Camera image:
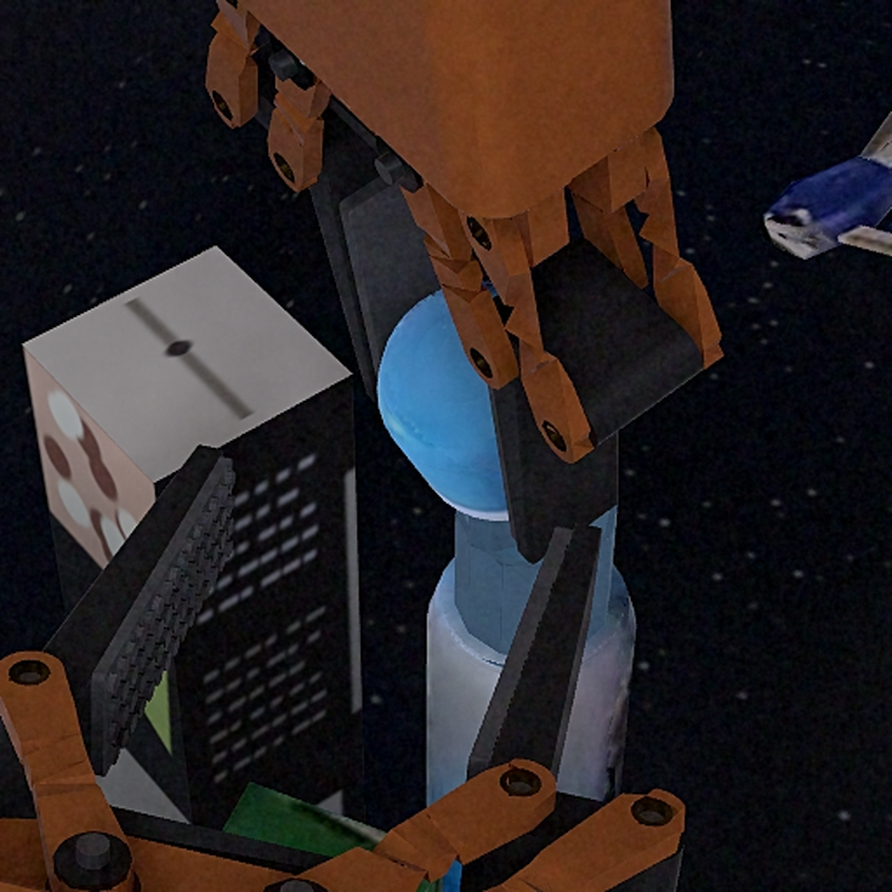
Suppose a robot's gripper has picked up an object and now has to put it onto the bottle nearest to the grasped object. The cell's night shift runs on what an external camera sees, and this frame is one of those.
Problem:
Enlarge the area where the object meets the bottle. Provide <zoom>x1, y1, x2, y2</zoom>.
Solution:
<zoom>230, 210, 730, 710</zoom>
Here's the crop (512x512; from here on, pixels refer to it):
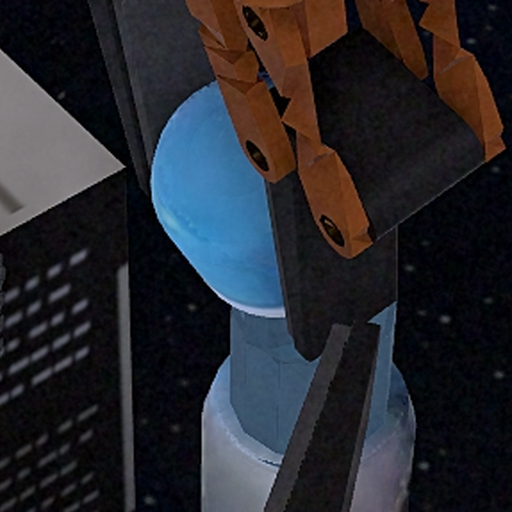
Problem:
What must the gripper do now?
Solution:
Tilt the object's top 17° right and 20° away from the camera, pivoting on its bottom. Shift the object 5.5 mm right and 6.7 mm away from the camera. Then push it straight on.
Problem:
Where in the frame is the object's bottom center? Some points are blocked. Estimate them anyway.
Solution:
(288, 221)
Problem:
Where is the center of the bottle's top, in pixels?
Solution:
(314, 304)
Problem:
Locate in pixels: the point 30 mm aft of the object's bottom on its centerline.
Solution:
(241, 155)
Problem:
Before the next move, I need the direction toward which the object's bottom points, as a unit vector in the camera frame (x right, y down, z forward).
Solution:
[0.30, 0.39, 0.87]
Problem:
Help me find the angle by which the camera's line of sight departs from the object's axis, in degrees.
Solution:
29°
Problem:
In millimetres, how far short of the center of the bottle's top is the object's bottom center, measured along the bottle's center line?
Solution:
30.6 mm
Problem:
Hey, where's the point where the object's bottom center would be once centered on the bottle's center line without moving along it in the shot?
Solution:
(319, 197)
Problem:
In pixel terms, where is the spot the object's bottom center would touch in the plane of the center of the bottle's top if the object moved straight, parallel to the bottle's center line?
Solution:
(285, 328)
